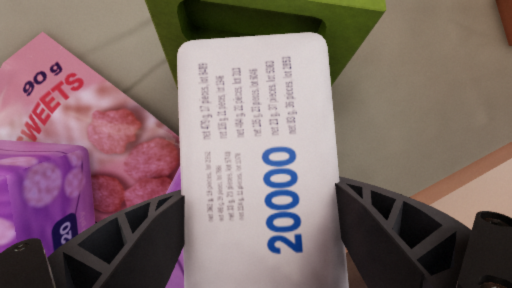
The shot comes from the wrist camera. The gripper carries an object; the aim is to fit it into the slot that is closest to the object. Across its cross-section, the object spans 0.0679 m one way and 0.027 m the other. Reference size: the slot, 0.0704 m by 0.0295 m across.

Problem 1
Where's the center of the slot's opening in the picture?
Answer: (251, 32)
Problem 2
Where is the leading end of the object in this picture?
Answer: (251, 44)
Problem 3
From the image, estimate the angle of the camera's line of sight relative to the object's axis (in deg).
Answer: 63.7
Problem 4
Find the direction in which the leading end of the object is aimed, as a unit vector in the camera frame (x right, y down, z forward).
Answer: [-0.06, -0.99, 0.09]
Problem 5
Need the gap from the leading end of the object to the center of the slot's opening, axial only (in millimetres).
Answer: 8.4
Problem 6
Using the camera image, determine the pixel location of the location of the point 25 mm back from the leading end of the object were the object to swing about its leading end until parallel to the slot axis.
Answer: (246, 90)
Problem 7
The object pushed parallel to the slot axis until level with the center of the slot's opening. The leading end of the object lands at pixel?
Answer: (253, 29)
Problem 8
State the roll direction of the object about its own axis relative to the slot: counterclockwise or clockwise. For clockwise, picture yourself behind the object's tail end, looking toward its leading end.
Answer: Counterclockwise
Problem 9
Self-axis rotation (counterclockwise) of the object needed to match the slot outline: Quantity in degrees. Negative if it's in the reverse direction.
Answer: -6.7
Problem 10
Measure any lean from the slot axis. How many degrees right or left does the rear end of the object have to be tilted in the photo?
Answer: 9.0° left.
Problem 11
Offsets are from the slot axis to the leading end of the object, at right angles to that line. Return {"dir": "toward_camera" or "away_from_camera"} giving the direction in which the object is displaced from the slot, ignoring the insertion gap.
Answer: {"dir": "toward_camera"}
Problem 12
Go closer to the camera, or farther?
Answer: Farther.
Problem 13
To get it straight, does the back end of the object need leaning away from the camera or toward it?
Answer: Toward the camera
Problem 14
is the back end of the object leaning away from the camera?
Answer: yes
